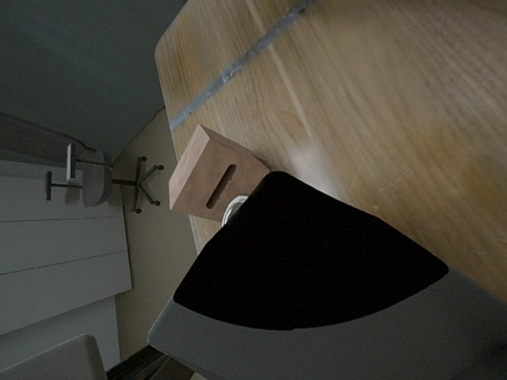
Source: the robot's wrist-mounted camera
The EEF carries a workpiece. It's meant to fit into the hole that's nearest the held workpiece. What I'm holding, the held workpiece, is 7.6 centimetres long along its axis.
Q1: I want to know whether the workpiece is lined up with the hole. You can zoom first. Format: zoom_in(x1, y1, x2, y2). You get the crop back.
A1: zoom_in(170, 150, 270, 250)
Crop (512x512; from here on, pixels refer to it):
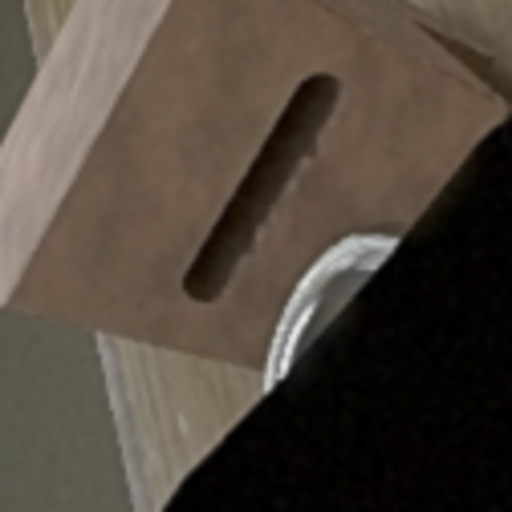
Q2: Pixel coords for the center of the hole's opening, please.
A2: (263, 192)
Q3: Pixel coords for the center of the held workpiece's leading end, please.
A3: (312, 280)
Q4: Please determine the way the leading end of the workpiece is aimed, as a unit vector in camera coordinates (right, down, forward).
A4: [-0.47, -0.56, 0.68]
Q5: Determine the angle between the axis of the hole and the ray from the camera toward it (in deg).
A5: 33 degrees
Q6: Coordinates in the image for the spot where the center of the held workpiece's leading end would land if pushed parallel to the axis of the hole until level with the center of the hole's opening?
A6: (276, 212)
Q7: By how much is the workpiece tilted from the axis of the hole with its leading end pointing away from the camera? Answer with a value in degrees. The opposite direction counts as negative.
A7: -7
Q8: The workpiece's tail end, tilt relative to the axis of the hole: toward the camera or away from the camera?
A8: Away
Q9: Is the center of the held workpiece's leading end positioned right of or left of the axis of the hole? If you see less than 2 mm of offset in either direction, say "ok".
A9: ok
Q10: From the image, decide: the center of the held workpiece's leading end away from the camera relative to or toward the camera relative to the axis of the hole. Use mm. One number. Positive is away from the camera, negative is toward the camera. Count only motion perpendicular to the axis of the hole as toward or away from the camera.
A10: +4.4
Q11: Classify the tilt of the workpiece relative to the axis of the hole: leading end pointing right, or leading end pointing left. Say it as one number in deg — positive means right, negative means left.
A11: -3
